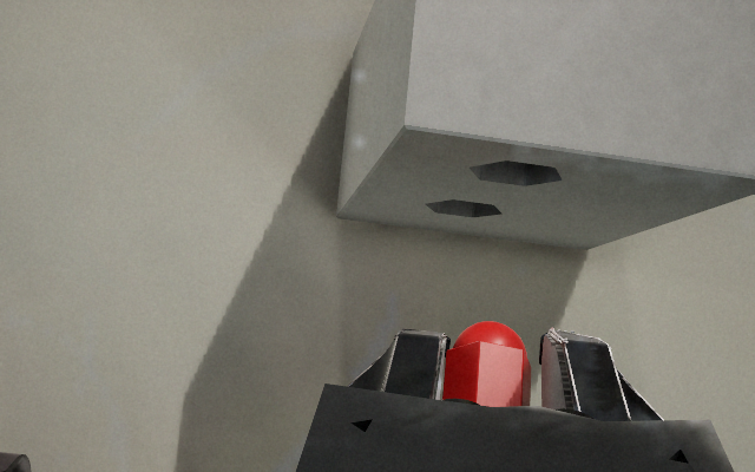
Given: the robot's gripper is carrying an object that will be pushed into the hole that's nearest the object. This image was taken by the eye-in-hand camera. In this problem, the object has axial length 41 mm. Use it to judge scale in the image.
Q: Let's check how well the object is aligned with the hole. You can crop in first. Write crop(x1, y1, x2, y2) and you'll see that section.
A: crop(250, 70, 600, 420)
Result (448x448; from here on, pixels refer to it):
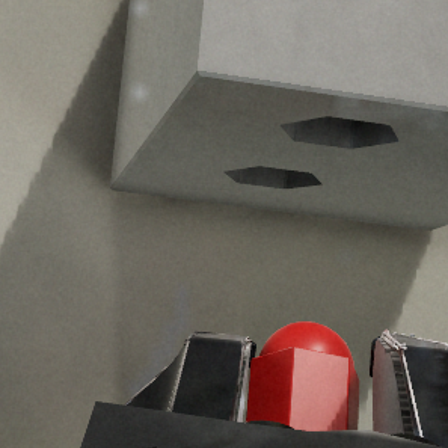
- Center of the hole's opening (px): [339, 133]
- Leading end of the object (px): [308, 326]
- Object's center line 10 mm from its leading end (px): [304, 391]
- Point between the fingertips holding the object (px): [306, 340]
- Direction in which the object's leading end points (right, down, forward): [0.12, -0.86, 0.50]
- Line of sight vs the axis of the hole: 76°
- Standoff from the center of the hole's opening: 30.2 mm
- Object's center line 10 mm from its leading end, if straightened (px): [302, 396]
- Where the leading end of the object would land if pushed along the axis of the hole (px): [322, 122]
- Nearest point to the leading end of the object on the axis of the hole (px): [326, 330]

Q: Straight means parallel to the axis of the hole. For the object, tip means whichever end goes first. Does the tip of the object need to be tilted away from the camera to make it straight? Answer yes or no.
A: no

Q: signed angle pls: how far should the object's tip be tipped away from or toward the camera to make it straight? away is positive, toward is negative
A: -20°

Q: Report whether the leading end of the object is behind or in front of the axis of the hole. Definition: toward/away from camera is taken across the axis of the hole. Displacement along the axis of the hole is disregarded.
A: In front

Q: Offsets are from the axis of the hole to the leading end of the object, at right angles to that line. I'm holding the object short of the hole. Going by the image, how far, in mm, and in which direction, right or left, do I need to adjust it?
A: 2.6 mm, right
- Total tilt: 20°
